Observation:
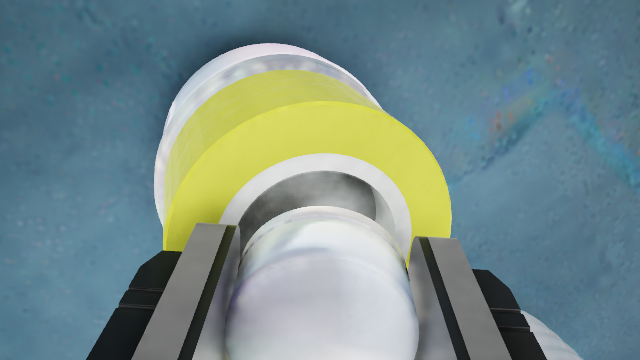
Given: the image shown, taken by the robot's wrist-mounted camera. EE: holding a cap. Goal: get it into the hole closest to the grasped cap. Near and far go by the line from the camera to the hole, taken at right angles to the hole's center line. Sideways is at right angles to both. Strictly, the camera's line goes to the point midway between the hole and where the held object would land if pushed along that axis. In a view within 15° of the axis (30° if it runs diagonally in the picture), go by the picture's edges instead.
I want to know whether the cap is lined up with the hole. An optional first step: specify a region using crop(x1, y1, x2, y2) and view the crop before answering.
crop(160, 80, 440, 360)
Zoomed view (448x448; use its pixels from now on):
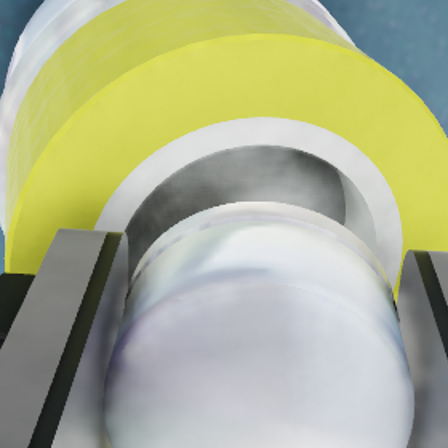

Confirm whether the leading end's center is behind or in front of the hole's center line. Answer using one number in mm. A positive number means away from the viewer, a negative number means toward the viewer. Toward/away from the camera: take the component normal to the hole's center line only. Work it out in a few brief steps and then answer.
Leading end at (260, 314), hole at (250, 267)
Gap along the axis ≈ 5.8 mm
Pushed straight in, it lands at (248, 289)
Its miss has a component of 18.9 px away from the viewer
Scale that way ≈ 7.12 px/mm
Offset = 18.9 / 7.12 = 2.7 mm
=> 2.7

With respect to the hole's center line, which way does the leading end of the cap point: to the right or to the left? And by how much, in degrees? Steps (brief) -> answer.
Leading end at (260, 314)
10 mm back along its center line: (259, 364)
If it were straight, that would be at (284, 364)
The difference has a component of 22.7 px to the left
At about 9.64 px/mm, that's 22.7 / 9.64 = 2.4 mm
Its tail end leans asin(2.4 / 10) = 14° that way, so its leading end points to the right
=> right, 14 degrees

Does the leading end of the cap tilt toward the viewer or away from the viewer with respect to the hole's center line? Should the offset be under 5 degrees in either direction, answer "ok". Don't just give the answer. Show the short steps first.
Leading end at (260, 314)
10 mm back along its center line: (259, 364)
If it were straight, that would be at (284, 364)
The difference has a component of 9.1 px toward the viewer
At about 7.78 px/mm, that's 9.1 / 7.78 = 1.2 mm
Its tail end leans asin(1.2 / 10) = 7° that way, so its leading end points away from the viewer
=> away
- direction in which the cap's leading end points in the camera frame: [0.02, -0.36, 0.93]
